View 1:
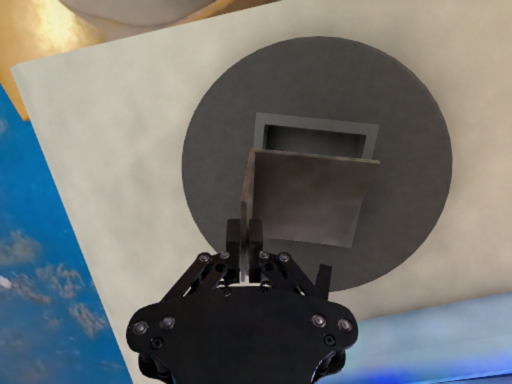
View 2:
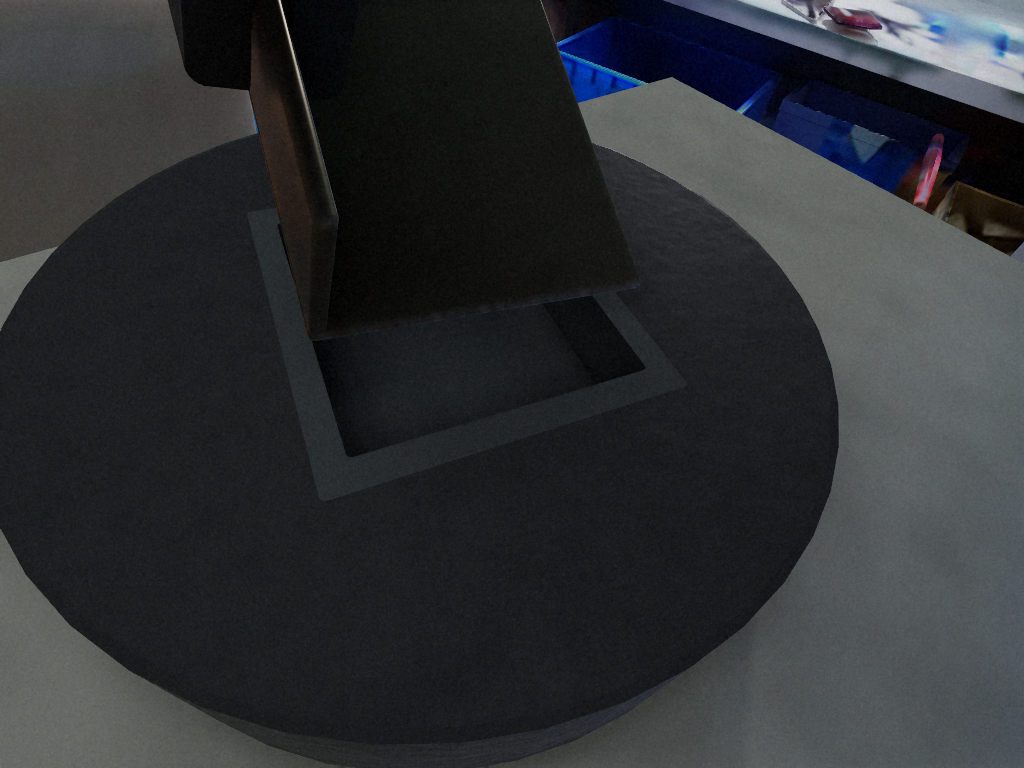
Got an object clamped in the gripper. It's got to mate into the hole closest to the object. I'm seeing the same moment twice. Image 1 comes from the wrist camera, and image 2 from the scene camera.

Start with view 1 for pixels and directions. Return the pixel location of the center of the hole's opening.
[306, 183]
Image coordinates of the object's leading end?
[302, 202]
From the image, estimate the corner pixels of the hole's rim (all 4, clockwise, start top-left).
[264, 124], [366, 135], [344, 238], [255, 224]
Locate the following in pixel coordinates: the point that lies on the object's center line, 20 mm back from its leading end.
[303, 227]
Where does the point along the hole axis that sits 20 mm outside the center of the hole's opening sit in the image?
[306, 192]
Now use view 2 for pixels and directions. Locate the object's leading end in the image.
[439, 136]
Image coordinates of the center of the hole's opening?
[448, 291]
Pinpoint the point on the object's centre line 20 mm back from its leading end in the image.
[464, 62]
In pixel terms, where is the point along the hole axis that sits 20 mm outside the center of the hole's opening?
[449, 227]
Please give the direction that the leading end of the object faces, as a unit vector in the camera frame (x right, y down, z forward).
[-0.34, 0.26, 0.90]
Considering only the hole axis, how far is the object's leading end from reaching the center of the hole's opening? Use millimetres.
42.4 mm
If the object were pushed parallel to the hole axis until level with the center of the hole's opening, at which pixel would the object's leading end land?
[440, 291]
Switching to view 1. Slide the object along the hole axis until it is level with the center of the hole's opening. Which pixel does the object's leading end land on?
[303, 182]
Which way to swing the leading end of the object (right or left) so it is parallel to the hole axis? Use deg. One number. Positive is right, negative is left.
2
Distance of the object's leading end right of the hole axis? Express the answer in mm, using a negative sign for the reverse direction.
-2.0
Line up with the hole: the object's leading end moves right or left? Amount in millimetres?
2.0 mm right
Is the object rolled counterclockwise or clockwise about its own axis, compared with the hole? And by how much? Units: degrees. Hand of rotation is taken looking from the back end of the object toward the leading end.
1 degree clockwise
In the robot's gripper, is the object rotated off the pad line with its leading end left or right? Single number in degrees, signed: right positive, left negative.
8
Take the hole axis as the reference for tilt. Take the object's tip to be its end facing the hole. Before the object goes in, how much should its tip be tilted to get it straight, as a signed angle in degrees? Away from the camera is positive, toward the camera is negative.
+27°
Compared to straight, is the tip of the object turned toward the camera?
Yes
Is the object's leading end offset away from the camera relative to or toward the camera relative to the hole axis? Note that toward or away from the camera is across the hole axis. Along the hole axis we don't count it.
Toward
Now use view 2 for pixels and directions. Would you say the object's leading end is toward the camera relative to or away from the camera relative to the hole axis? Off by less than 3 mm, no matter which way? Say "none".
none
